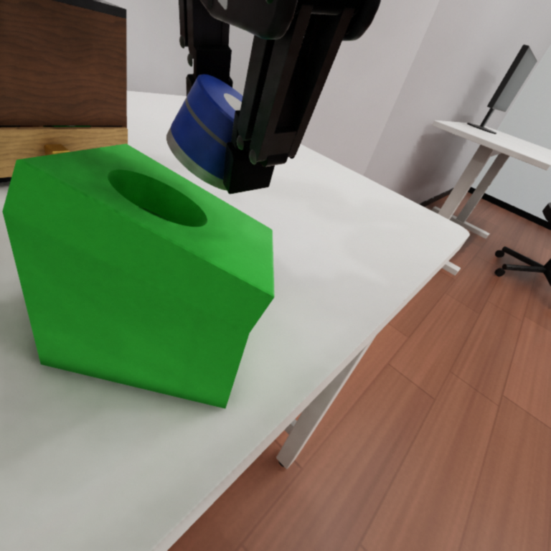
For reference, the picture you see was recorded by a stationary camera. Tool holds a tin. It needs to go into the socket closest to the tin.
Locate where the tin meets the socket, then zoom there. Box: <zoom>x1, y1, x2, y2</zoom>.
<zoom>40, 60, 310, 330</zoom>
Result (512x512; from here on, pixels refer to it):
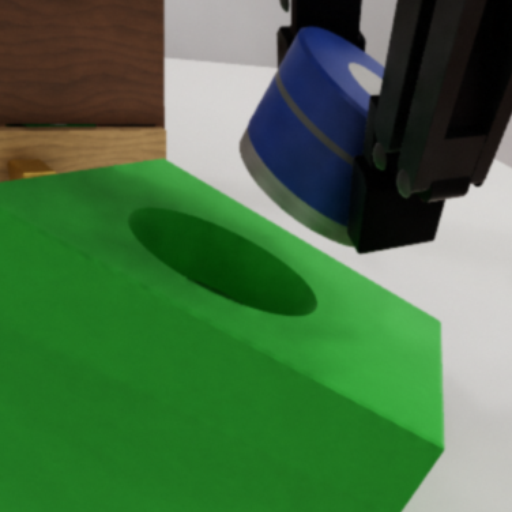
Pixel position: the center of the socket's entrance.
(229, 260)
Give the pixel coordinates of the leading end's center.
(315, 189)
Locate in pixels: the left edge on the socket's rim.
(132, 211)
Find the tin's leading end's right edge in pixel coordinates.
(382, 236)
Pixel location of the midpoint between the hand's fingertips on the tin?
(352, 163)
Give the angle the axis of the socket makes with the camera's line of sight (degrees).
71.1°
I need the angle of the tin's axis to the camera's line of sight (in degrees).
66.2°
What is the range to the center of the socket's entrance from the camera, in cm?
15.4 cm
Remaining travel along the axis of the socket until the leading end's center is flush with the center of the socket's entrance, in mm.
22.3 mm
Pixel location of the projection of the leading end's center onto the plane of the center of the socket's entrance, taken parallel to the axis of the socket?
(274, 271)
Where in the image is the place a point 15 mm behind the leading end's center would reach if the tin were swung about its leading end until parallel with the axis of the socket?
(345, 129)
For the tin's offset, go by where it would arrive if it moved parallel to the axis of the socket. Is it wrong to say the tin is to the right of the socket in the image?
No
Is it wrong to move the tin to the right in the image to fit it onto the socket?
Yes
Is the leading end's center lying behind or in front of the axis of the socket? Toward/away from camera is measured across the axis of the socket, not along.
behind
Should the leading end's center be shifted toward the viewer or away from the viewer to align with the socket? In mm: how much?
toward, 8.1 mm
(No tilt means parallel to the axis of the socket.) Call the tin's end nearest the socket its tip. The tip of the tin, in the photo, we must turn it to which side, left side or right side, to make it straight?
right
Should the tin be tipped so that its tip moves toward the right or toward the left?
Its tip should move toward the right.
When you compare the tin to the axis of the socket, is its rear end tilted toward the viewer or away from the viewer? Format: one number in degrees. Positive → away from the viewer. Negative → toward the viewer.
-14.0
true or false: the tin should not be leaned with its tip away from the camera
true
